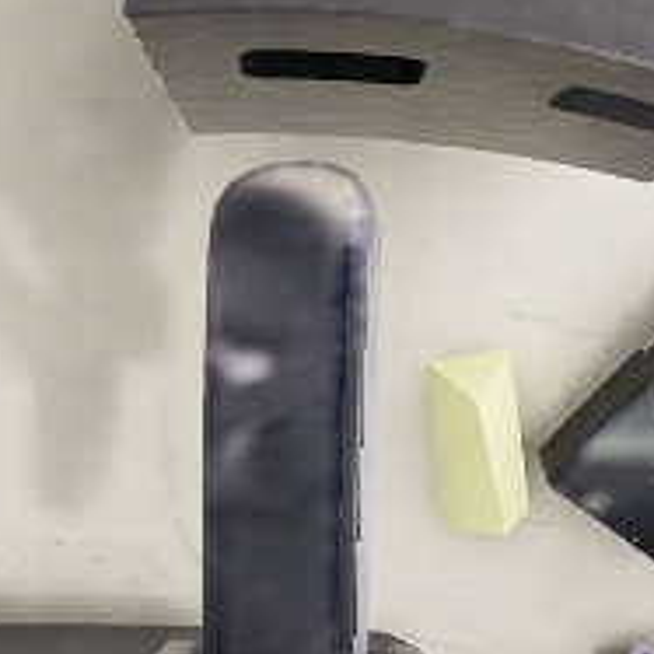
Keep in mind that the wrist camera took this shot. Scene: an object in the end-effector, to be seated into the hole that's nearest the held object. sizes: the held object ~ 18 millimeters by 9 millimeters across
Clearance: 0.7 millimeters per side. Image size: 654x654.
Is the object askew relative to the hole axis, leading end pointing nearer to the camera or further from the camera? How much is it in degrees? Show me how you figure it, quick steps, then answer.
If it were straight, the object would be seen about 78° from end-on
It's seen about 68° from end-on
Its rear end leans 78 - 68 = 10° nearer to the camera, so its leading end points further from the camera
Final answer: further, 10°
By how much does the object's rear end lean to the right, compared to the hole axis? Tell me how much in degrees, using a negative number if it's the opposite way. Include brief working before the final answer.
Leading end at (298, 170)
50 mm back along its center line: (286, 598)
If it were straight, that would be at (282, 582)
The difference has a component of 5.1 px to the right
At about 8.54 px/mm, that's 5.1 / 8.54 = 0.6 mm
Its rear end leans asin(0.6 / 50) = 1° that way, so its leading end points to the left
Final answer: 1
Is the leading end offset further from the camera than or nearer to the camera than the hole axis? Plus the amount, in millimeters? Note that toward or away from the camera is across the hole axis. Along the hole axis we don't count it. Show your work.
Leading end at (298, 170), hole at (332, 66)
Gap along the axis ≈ 12.3 mm
Pushed straight in, it lands at (304, 75)
Its miss has a component of 9.3 px further from the camera
Scale that way ≈ 2.71 px/mm
Offset = 9.3 / 2.71 = 3.4 mm
Final answer: further, 3.4 mm
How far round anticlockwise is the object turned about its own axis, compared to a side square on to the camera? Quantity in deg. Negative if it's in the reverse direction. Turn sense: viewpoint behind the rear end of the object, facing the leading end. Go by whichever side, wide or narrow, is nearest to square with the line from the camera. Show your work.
Across its leading end, its midline runs from (245, 176) to (354, 167)
Square to the camera, that would run from (242, 170) to (355, 173)
So it's rolled about 17° anticlockwise
Final answer: 17
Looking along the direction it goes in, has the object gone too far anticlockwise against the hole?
Yes
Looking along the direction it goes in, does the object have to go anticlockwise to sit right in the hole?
No
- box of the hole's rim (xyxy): [236, 49, 432, 87]
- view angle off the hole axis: 70°
